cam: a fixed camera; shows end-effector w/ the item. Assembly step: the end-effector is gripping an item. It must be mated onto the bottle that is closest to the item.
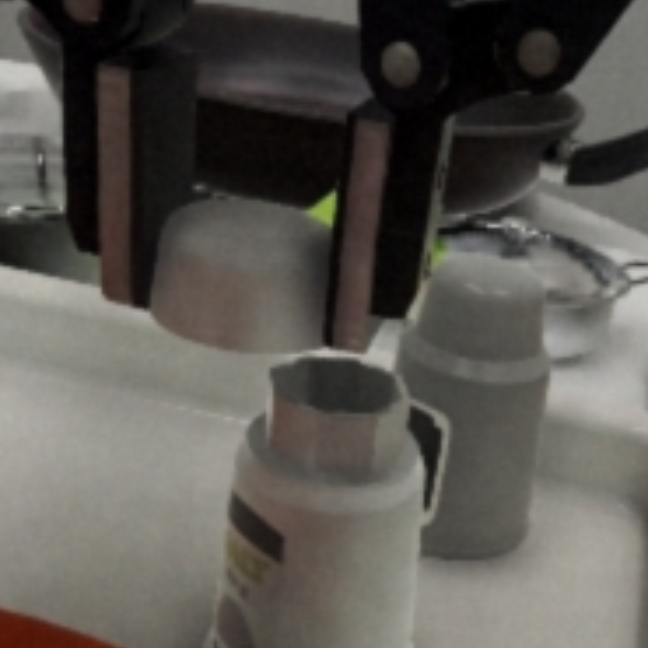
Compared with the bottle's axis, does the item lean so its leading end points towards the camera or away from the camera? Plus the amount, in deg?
1 deg towards
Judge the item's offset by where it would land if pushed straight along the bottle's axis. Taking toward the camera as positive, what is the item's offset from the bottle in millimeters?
6 mm
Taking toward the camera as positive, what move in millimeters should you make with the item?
-6 mm
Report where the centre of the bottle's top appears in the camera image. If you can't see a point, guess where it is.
[340, 384]
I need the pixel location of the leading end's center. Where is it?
[251, 315]
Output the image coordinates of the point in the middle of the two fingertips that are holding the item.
[255, 311]
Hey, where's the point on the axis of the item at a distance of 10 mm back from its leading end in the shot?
[255, 257]
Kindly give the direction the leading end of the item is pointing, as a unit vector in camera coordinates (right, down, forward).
[-0.19, 0.86, 0.48]
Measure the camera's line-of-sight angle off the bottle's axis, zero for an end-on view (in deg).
64
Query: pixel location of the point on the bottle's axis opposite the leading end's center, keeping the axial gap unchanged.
[348, 312]
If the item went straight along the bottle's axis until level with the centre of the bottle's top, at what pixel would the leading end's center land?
[247, 391]
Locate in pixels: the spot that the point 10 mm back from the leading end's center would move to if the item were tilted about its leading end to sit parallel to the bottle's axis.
[254, 257]
